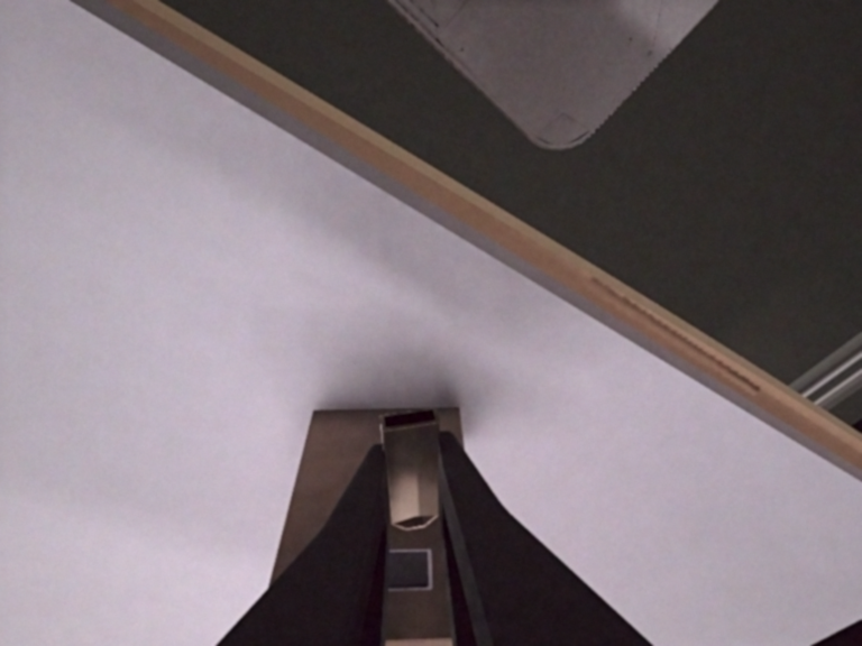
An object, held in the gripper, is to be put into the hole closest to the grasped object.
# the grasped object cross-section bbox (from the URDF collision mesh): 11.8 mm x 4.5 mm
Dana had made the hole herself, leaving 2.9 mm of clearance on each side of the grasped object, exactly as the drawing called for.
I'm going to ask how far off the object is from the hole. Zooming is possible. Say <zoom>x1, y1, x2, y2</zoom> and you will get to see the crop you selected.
<zoom>290, 310, 580, 600</zoom>
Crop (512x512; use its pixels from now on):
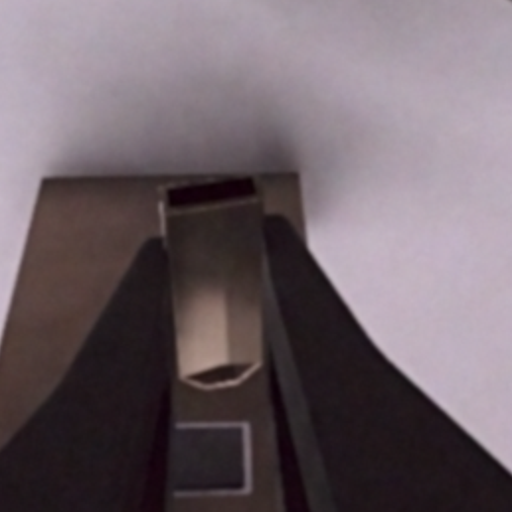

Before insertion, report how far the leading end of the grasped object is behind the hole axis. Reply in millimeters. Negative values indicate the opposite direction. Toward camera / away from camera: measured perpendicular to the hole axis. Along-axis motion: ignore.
0

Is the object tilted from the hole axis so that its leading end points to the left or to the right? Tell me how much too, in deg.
Right, 1°

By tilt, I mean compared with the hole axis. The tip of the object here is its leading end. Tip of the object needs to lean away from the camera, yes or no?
No

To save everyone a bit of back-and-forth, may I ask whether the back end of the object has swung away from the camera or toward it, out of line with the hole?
Toward

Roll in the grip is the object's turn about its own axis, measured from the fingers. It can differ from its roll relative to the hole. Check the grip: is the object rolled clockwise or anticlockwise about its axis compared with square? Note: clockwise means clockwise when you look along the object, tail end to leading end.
Anticlockwise

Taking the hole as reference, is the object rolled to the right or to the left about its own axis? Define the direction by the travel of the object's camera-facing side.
Right

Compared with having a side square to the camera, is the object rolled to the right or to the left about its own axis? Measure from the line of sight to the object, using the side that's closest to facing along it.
Right

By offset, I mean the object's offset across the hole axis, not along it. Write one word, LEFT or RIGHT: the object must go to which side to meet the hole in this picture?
LEFT

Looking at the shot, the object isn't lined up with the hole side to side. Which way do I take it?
Left

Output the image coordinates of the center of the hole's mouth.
(186, 458)

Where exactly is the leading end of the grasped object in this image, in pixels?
(219, 373)

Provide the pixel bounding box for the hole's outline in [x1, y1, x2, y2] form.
[125, 425, 245, 493]

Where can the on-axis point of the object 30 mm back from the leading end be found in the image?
(213, 233)

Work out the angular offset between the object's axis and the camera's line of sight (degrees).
31°

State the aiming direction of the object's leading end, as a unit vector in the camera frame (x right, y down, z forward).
[0.01, 0.80, 0.60]

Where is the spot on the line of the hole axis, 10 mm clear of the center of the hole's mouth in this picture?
(184, 418)

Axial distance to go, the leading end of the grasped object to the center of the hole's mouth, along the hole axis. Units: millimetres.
20 mm

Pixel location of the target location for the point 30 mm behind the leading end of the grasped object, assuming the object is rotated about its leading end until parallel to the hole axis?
(215, 217)

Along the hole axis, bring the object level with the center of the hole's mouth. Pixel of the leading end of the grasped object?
(221, 454)
